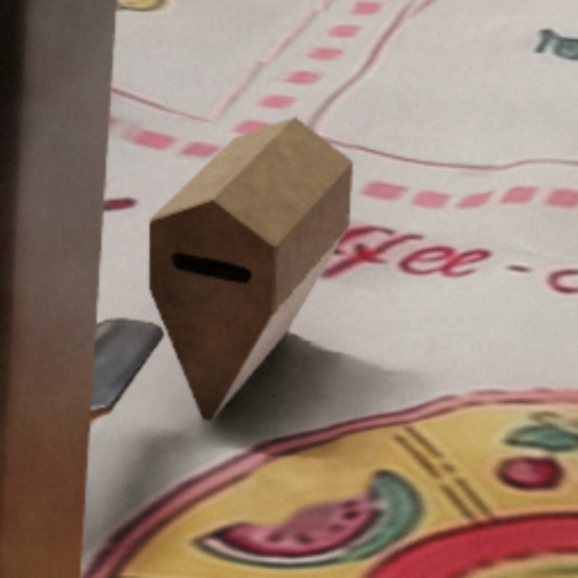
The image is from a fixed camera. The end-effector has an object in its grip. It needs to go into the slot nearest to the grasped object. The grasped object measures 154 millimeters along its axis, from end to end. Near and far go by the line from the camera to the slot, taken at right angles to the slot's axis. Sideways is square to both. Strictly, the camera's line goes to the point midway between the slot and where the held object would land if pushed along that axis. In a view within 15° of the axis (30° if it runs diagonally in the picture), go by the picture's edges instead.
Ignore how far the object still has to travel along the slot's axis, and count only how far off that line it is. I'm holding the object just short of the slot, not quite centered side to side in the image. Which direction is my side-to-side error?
Leftward.
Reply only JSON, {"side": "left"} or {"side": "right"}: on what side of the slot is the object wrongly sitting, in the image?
{"side": "left"}
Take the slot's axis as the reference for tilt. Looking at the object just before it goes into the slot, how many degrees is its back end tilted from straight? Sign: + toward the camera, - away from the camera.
+8°
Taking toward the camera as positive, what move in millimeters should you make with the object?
10.4 mm
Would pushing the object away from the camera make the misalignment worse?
Yes
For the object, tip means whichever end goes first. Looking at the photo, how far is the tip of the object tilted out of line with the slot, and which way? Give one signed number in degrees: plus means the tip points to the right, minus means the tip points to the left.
-3°
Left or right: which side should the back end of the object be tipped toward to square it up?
Left
